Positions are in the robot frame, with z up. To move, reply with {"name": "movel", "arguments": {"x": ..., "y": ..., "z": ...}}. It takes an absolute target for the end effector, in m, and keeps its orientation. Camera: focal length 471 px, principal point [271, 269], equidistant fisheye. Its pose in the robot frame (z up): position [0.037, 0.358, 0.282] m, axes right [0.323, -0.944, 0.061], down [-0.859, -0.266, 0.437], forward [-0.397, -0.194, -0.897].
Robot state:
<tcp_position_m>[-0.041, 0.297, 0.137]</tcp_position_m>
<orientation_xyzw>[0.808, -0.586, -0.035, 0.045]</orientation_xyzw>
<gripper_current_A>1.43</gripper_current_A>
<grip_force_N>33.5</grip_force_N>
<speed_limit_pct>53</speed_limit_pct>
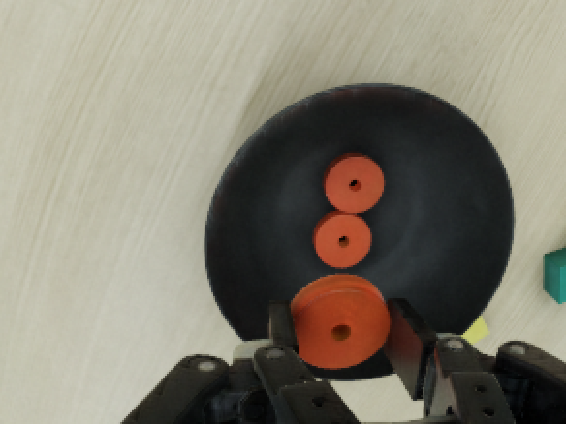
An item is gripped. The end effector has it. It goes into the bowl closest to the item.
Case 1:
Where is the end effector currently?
[-0.041, 0.297, 0.137]
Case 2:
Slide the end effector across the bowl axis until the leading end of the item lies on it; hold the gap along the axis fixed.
{"name": "movel", "arguments": {"x": -0.036, "y": 0.265, "z": 0.137}}
